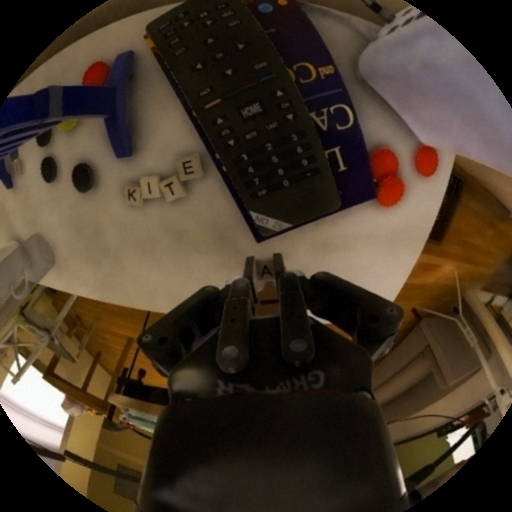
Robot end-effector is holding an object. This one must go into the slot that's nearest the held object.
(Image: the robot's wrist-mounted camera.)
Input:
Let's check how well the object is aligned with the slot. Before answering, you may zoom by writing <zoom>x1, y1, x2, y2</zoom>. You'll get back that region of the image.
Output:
<zoom>210, 220, 310, 320</zoom>
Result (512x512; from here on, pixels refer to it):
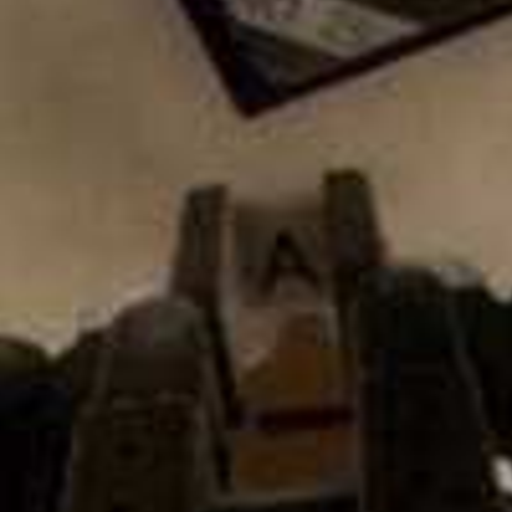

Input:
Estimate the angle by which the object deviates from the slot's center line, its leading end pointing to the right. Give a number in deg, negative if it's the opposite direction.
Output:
0.7

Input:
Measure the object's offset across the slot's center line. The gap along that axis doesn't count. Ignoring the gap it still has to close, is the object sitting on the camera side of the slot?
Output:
Yes

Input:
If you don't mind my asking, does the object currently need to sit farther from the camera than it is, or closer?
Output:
farther

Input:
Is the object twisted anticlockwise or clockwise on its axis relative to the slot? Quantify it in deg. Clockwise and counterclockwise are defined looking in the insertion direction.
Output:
0.6° anticlockwise
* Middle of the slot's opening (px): (308, 418)
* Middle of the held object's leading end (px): (293, 302)
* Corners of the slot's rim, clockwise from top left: (255, 413), (360, 402), (362, 424), (255, 435)
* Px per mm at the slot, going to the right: 5.3
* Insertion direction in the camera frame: [0.14, 0.82, 0.56]
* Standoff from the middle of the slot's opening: 34 mm
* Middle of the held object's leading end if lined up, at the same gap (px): (290, 285)
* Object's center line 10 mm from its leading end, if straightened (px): (287, 255)
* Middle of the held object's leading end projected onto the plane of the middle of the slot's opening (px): (311, 435)
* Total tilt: 7.5°
